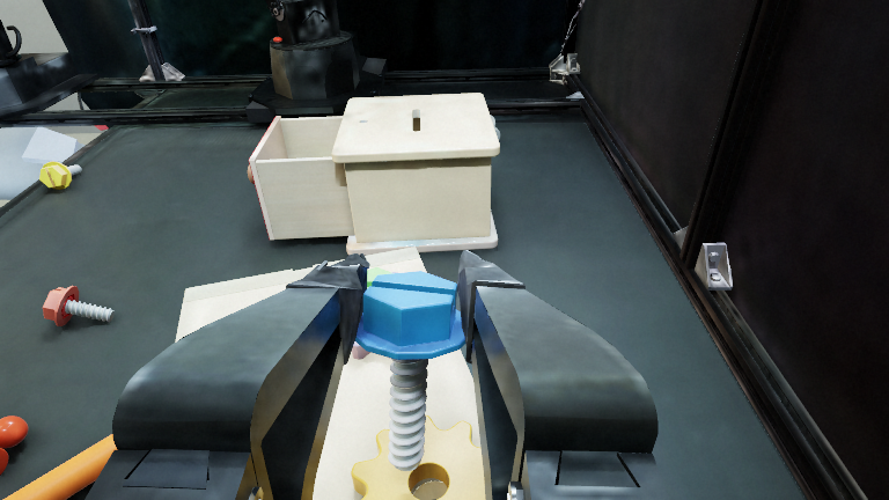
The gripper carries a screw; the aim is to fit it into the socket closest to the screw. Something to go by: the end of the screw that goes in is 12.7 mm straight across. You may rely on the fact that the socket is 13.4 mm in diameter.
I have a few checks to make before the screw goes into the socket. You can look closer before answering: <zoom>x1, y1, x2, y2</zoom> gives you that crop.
<zoom>280, 250, 530, 500</zoom>
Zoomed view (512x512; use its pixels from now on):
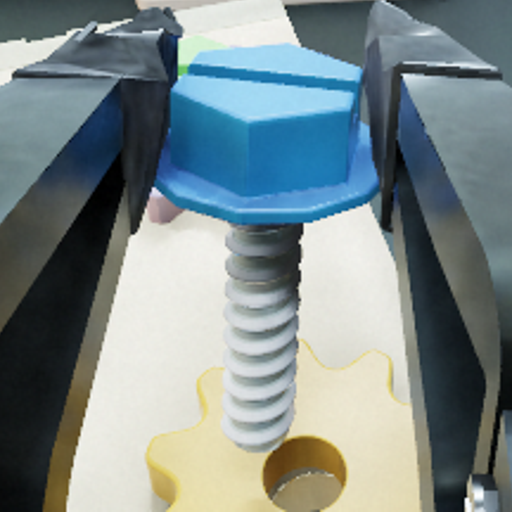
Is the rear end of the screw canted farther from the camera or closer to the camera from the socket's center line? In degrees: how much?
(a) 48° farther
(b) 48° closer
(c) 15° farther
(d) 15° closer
c
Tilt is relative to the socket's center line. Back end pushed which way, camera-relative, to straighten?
Toward the camera.
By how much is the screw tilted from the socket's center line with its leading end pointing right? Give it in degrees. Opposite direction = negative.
-6
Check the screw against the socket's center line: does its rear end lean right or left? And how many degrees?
right, 6°
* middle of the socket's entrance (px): (304, 474)
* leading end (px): (257, 428)
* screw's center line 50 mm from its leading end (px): (267, 137)
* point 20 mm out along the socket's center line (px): (298, 399)
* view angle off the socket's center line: 31°
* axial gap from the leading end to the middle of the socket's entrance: 0.0127 m
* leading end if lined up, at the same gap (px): (300, 427)
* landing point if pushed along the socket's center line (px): (263, 474)
